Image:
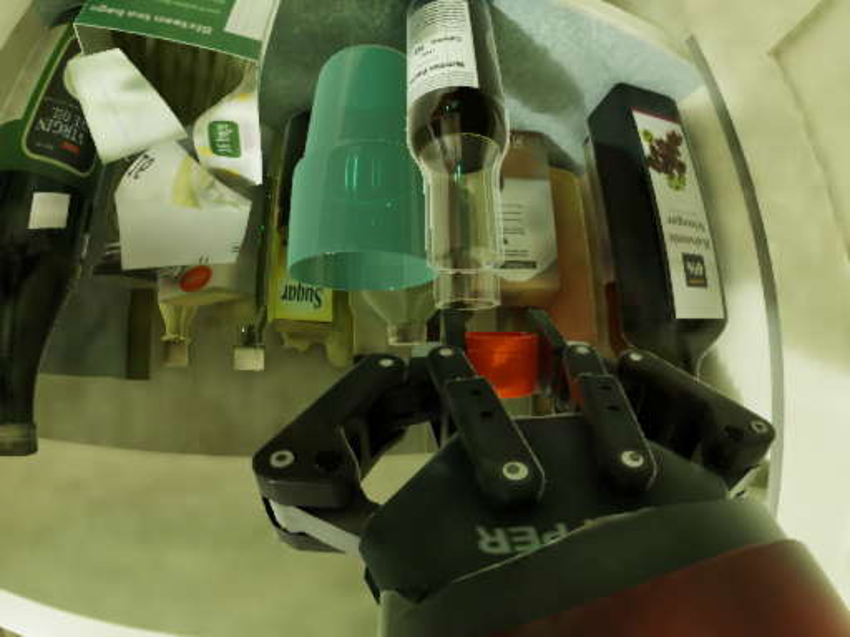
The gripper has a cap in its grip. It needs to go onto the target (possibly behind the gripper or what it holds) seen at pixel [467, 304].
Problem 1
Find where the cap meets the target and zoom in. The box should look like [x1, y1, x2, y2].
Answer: [380, 220, 580, 420]
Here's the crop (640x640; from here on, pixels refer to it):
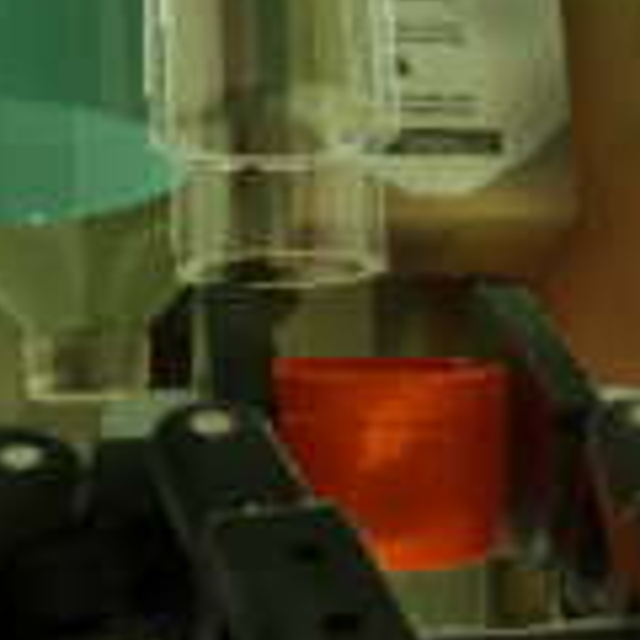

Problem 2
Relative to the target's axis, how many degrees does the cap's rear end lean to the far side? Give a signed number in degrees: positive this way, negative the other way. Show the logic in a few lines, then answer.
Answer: If it were straight, the cap would be seen about 84° from end-on
It's seen about 94° from end-on
Its rear end leans 94 - 84 = 10° to the far side, so its leading end points to the near side
So: +10

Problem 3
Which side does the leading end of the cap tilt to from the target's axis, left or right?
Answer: right

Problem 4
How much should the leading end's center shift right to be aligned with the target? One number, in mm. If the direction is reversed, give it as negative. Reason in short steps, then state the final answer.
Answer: Leading end at (377, 365), target at (280, 271)
Gap along the axis ≈ 11.7 mm
Pushed straight on, it lands at (373, 271)
Its miss has a component of 92.7 px right
Scale that way ≈ 8.12 px/mm
Offset = 92.7 / 8.12 = 11.4 mm
So: -11.4

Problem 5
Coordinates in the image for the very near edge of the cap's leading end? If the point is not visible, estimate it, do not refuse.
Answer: (381, 375)

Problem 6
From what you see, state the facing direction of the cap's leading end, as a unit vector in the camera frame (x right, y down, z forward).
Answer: [0.00, -1.00, -0.04]

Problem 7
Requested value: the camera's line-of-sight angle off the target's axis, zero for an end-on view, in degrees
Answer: 80
